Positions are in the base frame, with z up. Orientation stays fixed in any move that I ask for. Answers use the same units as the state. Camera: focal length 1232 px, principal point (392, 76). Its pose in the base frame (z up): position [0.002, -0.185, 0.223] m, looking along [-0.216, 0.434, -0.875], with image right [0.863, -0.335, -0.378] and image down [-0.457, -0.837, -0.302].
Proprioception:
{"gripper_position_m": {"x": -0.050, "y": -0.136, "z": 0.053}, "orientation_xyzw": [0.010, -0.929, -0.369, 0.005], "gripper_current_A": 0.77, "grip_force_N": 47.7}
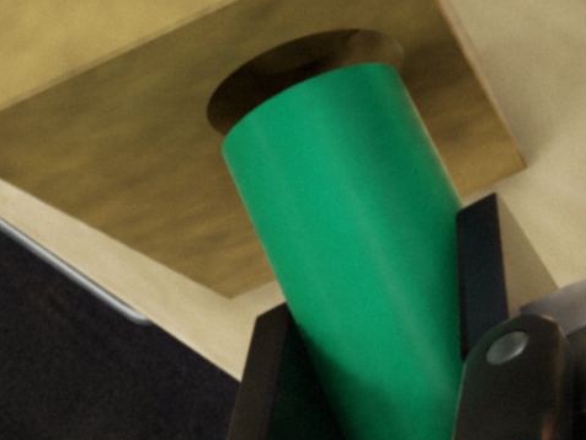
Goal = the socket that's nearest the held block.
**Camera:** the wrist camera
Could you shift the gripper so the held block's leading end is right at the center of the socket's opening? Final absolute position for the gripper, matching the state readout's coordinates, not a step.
{"x": -0.049, "y": -0.132, "z": 0.053}
